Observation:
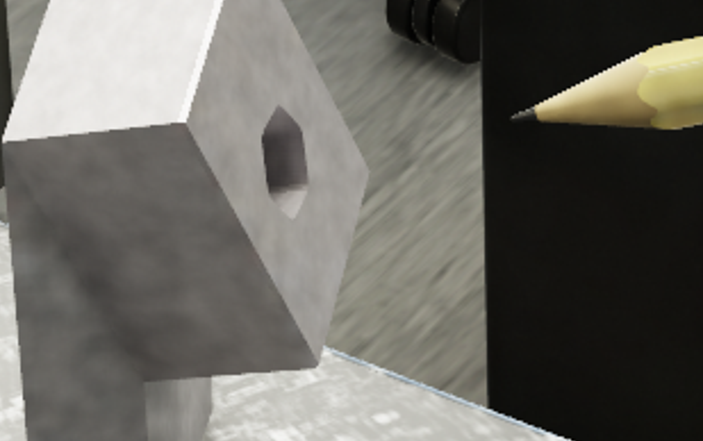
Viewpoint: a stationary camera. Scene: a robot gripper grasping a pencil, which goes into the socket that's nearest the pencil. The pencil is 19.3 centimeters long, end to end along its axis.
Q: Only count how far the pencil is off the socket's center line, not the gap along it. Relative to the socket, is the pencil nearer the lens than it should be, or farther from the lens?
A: Farther
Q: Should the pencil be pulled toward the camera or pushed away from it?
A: pulled
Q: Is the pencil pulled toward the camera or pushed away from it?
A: pushed
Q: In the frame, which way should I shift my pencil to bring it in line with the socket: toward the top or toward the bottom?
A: bottom
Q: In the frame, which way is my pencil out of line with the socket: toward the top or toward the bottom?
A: top
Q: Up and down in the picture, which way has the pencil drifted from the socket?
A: Up
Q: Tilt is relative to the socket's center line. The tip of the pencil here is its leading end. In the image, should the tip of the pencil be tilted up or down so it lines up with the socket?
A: up
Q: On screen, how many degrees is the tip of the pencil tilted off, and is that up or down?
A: 5°, down
